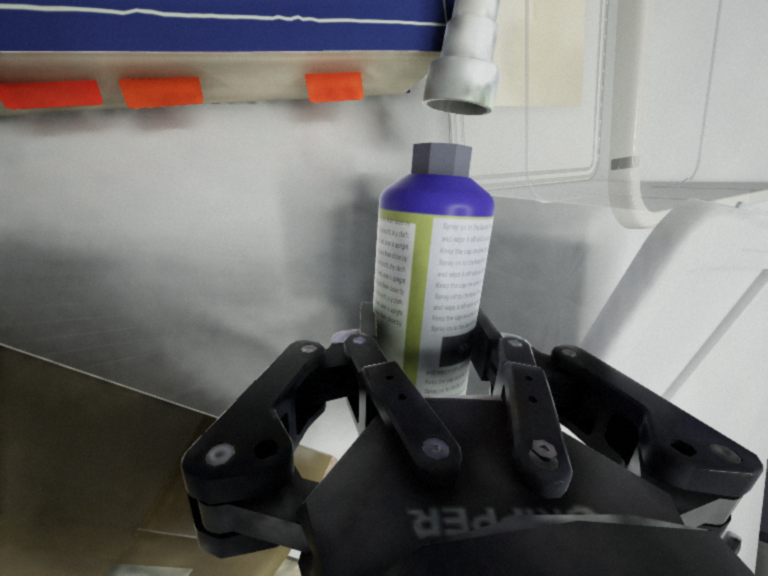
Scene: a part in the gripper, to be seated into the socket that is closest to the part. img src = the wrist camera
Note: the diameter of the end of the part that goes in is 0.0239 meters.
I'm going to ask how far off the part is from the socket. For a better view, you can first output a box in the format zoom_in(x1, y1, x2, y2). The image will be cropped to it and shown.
zoom_in(350, 30, 670, 350)
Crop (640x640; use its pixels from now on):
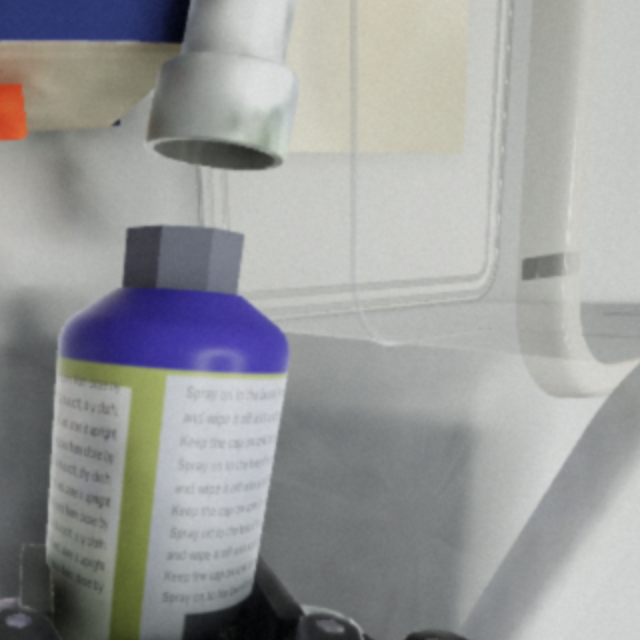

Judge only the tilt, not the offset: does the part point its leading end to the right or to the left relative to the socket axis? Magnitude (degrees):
Left, 5°

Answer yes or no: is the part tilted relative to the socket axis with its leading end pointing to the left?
Yes

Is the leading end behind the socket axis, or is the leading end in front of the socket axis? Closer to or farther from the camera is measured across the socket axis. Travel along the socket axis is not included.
In front

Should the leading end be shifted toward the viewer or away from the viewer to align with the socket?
Away

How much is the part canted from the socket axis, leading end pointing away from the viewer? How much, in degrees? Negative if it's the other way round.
+2

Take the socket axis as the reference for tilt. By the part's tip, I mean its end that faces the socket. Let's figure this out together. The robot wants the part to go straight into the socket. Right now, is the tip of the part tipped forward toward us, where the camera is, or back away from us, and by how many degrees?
Back away from us, 2 degrees.

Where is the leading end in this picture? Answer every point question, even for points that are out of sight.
(183, 233)

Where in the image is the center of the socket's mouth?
(213, 155)

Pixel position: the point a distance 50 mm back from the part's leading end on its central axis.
(159, 464)

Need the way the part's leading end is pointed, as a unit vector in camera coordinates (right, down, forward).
[0.06, -0.95, -0.30]

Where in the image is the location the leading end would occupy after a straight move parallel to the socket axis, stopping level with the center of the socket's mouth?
(201, 138)

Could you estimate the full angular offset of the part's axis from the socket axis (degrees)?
5°
